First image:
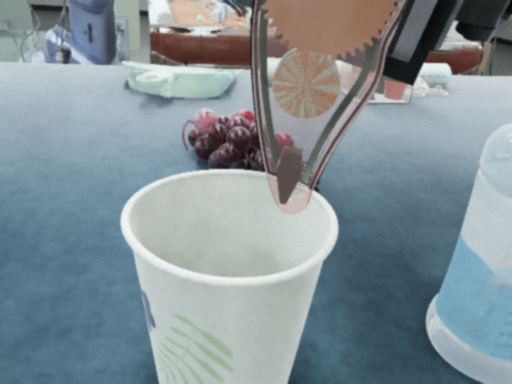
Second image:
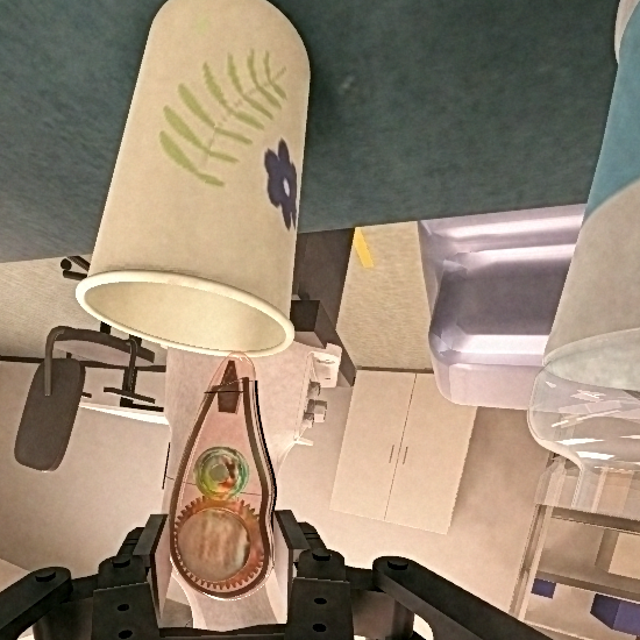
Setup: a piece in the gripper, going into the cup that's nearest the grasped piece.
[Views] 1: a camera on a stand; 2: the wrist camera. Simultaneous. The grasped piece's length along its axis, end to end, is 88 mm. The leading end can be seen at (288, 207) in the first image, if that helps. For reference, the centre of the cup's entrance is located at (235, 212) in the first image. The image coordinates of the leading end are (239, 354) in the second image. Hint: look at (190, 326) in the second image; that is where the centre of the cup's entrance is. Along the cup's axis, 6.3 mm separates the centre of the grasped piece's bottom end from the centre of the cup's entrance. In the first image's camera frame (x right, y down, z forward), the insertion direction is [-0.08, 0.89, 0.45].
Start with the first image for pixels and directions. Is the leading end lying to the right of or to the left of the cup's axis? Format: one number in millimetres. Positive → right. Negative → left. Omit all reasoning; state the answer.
18
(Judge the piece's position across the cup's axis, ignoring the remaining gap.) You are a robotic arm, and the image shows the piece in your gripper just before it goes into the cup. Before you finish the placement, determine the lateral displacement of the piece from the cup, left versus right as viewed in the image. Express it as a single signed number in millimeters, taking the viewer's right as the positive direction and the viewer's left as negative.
+18 mm
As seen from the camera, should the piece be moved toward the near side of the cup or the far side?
far
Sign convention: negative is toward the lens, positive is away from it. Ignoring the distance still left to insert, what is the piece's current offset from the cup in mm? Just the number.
-4
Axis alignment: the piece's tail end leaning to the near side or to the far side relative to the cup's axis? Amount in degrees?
Near side, 2°
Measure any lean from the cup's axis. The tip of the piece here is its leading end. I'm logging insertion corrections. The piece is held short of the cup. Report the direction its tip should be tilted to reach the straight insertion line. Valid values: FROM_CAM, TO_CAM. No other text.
TO_CAM
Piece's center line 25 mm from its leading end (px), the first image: (305, 138)
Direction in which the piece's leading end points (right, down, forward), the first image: [-0.17, 0.86, 0.48]
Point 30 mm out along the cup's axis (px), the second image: (177, 412)
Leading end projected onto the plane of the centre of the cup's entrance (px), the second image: (242, 335)
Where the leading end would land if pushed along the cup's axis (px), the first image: (286, 223)
